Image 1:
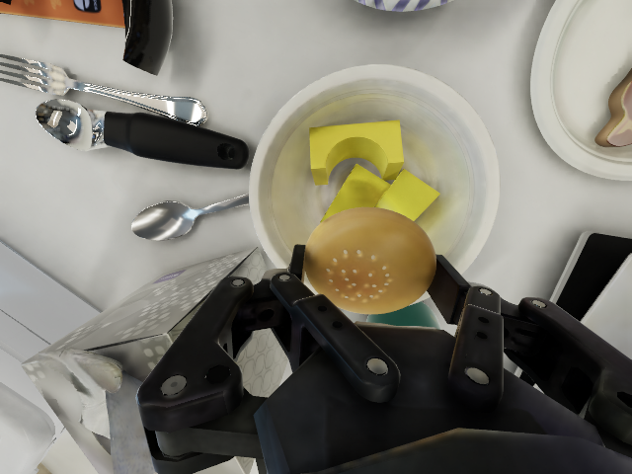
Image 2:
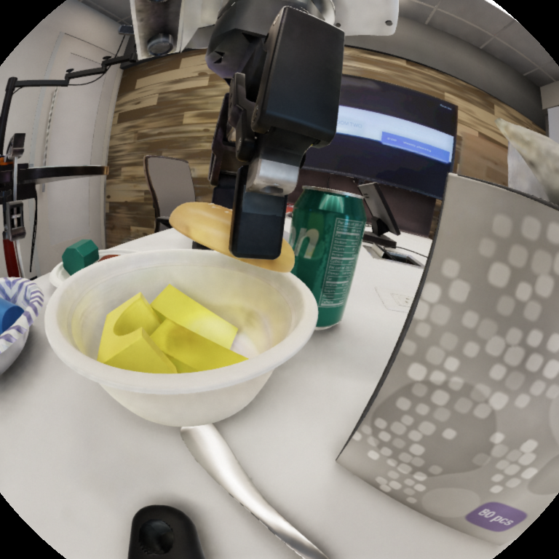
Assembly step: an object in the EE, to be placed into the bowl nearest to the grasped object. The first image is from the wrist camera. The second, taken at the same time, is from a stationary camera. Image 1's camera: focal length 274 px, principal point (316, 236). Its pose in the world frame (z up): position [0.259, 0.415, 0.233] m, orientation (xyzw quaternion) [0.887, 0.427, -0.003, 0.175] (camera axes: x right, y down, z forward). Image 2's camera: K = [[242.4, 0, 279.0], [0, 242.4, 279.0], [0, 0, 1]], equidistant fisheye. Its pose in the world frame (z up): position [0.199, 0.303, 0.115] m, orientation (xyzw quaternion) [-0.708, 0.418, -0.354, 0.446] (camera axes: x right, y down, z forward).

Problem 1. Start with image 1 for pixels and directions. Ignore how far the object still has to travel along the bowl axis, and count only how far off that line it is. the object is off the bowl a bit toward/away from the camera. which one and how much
away, 29.7 mm

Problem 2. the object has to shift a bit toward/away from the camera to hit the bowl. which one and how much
toward, 29.7 mm

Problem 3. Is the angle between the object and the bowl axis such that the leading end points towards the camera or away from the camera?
towards

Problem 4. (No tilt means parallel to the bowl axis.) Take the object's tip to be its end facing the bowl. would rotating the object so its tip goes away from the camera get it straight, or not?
yes
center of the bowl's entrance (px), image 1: (365, 203)
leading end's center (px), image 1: (367, 260)
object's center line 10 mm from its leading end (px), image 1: (367, 272)
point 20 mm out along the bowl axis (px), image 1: (366, 210)
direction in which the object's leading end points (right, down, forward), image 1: [0.14, -0.61, 0.78]
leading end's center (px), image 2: (230, 245)
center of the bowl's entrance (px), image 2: (178, 285)
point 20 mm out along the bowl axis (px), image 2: (178, 250)
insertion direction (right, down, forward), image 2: [-0.13, 0.93, 0.35]
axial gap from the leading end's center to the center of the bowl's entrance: 21.9 mm
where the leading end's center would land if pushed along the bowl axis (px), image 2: (227, 280)
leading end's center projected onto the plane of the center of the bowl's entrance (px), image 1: (366, 247)

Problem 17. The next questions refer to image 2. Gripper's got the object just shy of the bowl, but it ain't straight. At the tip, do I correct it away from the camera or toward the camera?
Away

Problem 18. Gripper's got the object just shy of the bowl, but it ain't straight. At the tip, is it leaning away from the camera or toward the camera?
Toward
